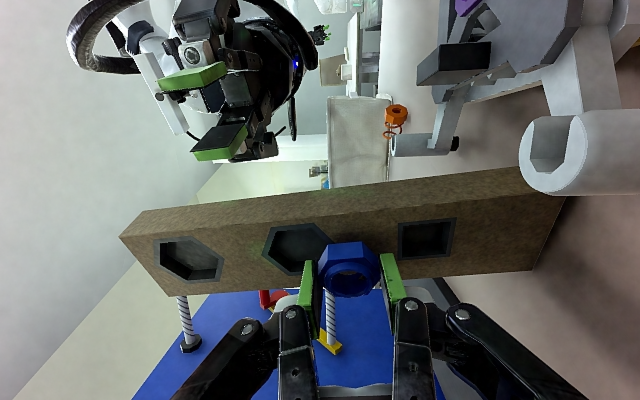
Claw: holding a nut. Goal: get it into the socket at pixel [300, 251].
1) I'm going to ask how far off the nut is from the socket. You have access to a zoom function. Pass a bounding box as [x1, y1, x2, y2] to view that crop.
[210, 80, 510, 380]
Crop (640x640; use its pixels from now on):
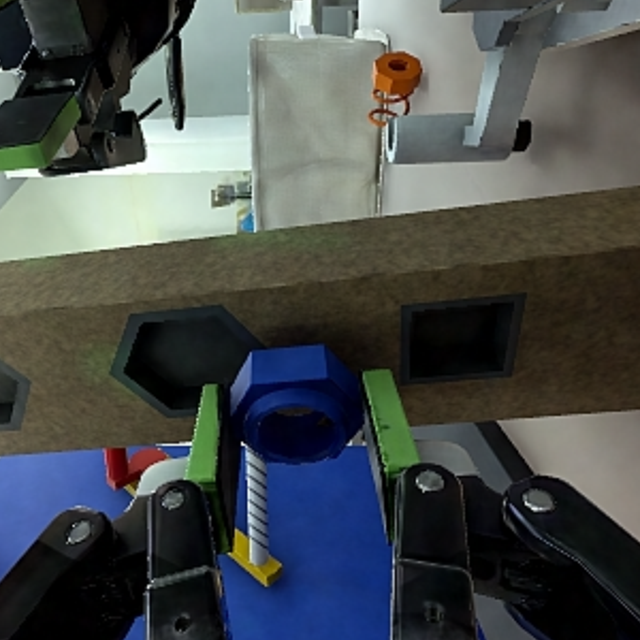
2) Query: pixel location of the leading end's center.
[293, 389]
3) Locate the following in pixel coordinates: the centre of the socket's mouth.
[192, 366]
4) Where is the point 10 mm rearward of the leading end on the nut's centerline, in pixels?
[295, 417]
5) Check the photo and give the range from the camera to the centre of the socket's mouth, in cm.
17.4 cm
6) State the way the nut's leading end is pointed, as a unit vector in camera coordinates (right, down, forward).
[0.04, -0.57, 0.82]
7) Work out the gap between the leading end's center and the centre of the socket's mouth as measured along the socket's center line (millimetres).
10.8
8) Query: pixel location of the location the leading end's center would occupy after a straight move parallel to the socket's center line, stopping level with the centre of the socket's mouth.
[292, 361]
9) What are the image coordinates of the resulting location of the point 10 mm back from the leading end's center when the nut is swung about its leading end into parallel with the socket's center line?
[295, 417]
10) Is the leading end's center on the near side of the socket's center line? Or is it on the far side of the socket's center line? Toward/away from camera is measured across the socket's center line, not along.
Near side
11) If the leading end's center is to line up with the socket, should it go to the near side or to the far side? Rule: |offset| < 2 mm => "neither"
Far side
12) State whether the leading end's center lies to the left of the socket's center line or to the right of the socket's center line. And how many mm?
30.6 mm right
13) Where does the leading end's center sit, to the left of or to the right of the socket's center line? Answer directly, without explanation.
Right
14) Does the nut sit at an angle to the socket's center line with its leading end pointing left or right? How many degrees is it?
0 degrees
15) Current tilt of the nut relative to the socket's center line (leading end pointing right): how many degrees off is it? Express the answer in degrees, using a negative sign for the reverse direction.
0
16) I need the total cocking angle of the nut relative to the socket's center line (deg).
1
